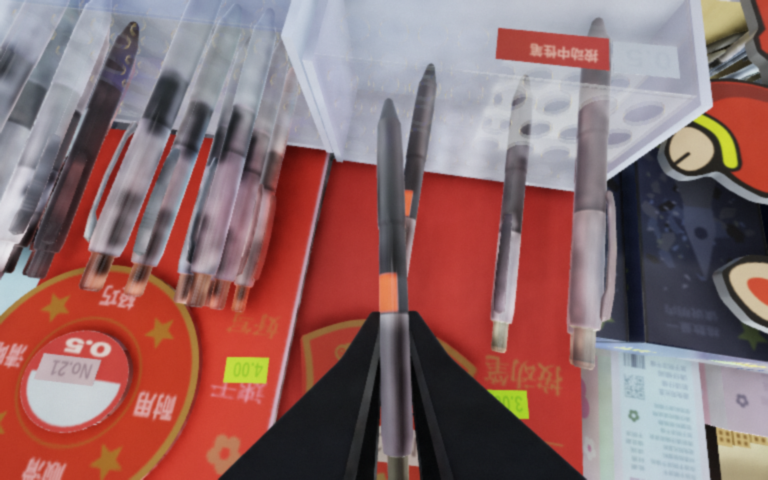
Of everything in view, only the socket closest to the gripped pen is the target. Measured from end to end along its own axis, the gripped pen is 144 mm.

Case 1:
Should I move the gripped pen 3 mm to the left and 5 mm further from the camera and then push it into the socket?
No. That move goes the wrong way. Swing the gripped pen's back end 10° to the left and 3° further from the camera, pivoting on its leading end. Move the gripped pen 3 mm to the left and 5 mm nearer to the camera. Then push it straight in.
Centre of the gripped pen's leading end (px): x=388, y=99
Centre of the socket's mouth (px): x=383, y=85
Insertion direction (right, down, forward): [0.16, -0.95, 0.28]
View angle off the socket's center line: 49°
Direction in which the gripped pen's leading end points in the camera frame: [-0.02, -0.95, 0.31]
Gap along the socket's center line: 2 mm
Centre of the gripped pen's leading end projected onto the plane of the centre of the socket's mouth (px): x=389, y=95
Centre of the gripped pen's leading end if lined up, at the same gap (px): x=382, y=90
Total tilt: 10°
